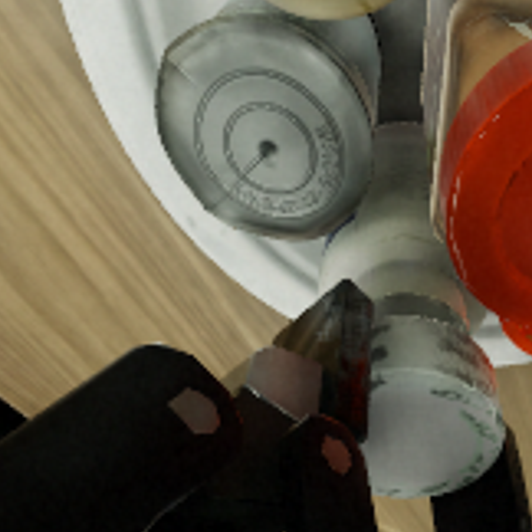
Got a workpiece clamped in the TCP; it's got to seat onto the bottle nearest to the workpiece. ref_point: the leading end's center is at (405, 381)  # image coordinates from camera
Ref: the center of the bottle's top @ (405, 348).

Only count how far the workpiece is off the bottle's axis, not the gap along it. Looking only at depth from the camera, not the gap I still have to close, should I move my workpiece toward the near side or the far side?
Toward the far side.
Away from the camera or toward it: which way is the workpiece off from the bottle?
toward
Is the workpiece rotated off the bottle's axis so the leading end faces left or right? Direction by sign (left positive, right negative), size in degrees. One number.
-1
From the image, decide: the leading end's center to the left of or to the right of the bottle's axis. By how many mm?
0.0 mm
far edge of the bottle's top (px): (405, 394)
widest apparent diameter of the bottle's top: 132 px
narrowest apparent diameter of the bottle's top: 101 px
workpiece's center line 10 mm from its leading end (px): (405, 416)
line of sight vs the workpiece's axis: 45 degrees
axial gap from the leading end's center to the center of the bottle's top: 14.4 mm
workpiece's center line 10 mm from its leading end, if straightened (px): (406, 416)
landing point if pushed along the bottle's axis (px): (405, 339)
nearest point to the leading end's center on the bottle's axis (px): (405, 390)
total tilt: 1 degree
